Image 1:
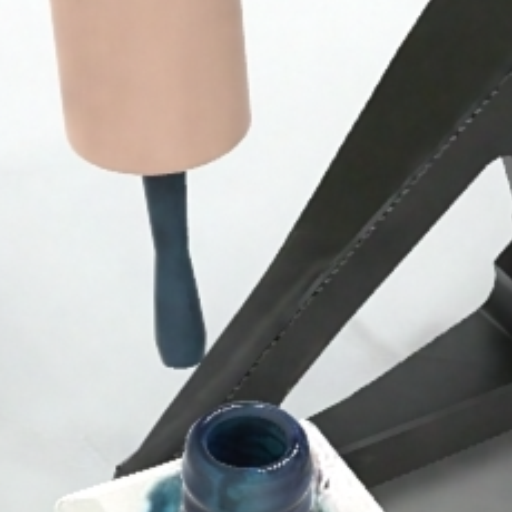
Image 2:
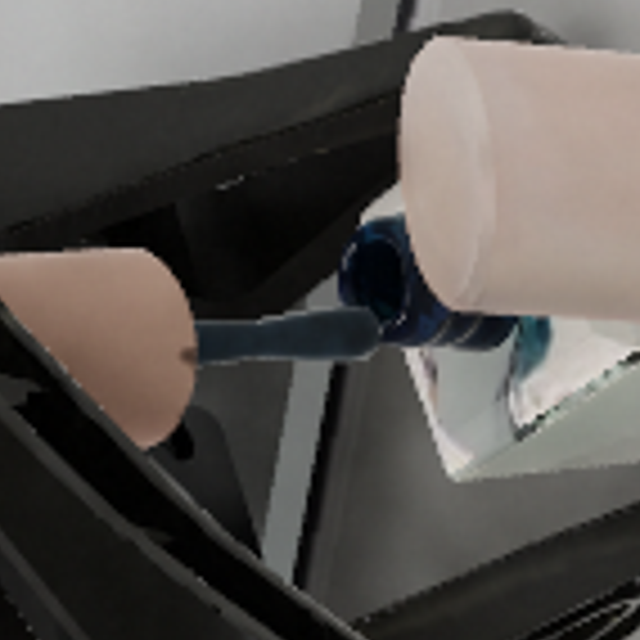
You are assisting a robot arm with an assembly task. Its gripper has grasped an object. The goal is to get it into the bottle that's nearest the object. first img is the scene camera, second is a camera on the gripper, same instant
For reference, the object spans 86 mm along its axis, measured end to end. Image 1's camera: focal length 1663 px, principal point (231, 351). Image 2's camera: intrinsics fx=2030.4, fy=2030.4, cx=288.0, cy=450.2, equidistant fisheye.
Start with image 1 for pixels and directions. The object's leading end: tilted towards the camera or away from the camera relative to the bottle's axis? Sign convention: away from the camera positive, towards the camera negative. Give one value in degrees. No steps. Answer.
-1
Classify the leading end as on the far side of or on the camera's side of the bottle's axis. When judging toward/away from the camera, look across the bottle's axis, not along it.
Far side
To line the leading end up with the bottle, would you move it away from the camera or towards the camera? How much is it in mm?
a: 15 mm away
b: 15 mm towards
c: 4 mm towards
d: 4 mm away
c
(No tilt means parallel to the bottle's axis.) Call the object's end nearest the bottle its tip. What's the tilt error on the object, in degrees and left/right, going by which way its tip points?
3° right
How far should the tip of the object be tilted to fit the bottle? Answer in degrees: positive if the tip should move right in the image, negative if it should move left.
-3°
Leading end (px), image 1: (183, 363)
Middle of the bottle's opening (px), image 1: (247, 436)
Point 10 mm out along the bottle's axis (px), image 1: (247, 351)
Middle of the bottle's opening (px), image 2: (373, 281)
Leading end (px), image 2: (372, 331)
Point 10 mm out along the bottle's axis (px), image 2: (283, 283)
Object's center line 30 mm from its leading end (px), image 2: (83, 351)
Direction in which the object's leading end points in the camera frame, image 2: [0.76, -0.09, 0.65]
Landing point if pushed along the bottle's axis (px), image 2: (418, 329)
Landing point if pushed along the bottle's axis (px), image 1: (184, 406)
